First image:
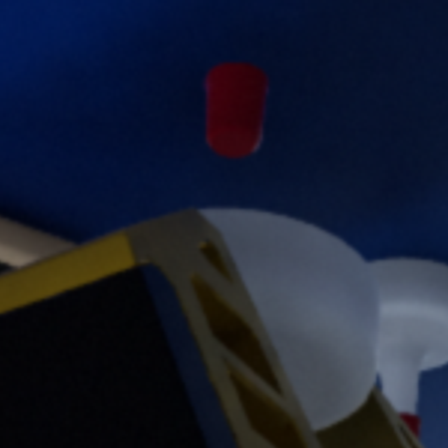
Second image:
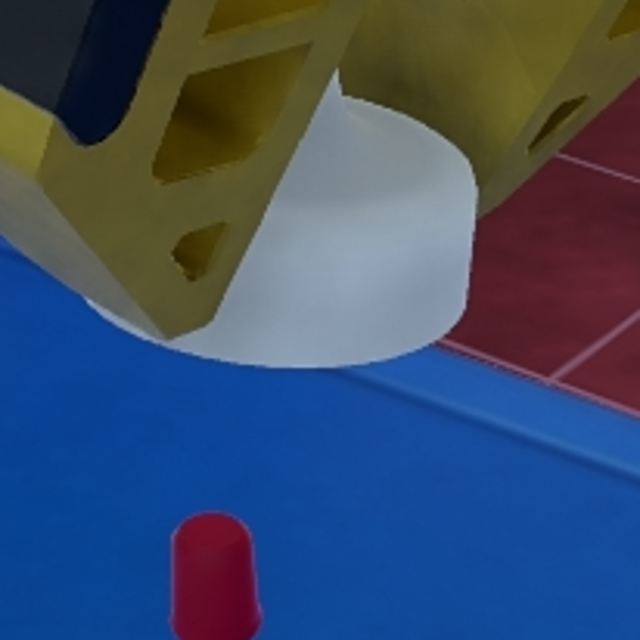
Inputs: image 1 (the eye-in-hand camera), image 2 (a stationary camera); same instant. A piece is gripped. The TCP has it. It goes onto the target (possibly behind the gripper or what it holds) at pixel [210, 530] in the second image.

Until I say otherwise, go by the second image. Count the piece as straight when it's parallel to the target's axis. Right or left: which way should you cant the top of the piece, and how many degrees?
Left, 5 degrees
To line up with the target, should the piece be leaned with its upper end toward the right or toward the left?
Its upper end should be leaned toward the left.
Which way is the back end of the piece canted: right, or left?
It's canted right.
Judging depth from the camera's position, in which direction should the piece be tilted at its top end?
Toward the camera's position
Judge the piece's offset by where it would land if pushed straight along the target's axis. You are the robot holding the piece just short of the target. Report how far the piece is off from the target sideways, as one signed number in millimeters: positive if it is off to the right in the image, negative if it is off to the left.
+6 mm
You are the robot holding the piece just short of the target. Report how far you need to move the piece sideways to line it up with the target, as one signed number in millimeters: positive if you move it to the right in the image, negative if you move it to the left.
-6 mm
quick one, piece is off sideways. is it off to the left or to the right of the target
to the right
